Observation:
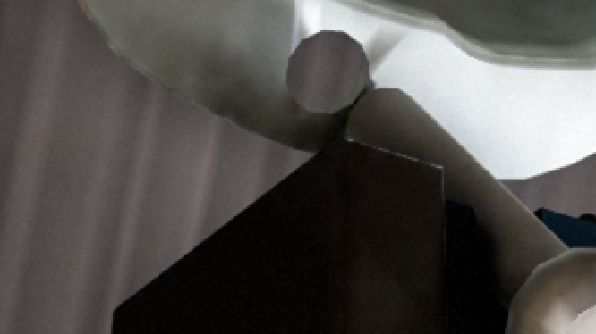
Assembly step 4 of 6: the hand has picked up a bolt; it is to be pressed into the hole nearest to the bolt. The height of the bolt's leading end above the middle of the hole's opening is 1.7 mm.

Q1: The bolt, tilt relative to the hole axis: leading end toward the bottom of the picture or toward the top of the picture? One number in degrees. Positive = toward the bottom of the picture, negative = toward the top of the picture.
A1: -7
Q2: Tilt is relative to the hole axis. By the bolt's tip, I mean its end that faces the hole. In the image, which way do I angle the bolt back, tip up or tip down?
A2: Tip down
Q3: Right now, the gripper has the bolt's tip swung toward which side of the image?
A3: Left
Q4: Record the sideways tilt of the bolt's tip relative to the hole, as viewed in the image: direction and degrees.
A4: Left, 2°
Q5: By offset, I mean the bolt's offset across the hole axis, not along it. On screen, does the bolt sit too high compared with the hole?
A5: No
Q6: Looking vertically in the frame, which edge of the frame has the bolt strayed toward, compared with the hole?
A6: The bottom edge
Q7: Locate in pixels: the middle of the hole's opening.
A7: (326, 71)
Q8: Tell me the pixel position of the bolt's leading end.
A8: (378, 118)
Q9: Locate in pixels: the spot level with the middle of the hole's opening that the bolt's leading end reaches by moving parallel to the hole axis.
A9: (368, 110)
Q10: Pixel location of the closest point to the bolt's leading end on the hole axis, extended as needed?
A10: (336, 79)
